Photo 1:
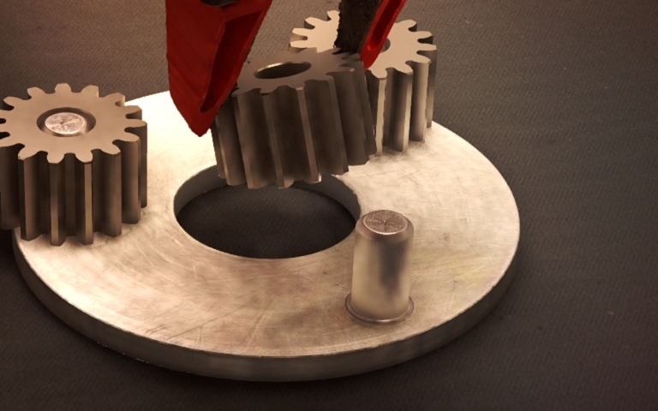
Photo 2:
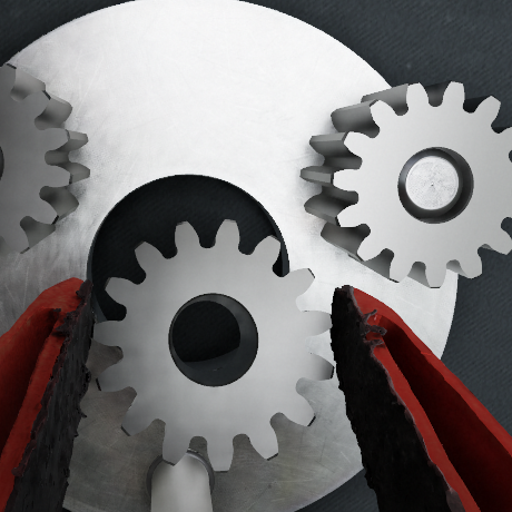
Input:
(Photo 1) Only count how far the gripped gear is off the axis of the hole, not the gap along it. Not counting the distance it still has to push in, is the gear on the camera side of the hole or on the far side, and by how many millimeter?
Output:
On the camera side, 5.5 mm.

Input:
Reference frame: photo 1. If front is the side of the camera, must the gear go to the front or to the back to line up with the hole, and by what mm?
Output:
To the back, 5.5 mm.

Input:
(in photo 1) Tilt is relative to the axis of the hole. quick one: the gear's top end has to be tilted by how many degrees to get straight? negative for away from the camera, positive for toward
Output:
+14.2°

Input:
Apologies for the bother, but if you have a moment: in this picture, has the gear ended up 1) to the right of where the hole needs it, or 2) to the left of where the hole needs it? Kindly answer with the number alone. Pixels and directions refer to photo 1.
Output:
1

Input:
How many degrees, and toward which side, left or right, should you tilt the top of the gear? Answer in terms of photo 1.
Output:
11.6 degrees, right

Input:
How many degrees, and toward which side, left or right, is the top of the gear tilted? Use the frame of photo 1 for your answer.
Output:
11.6 degrees, left
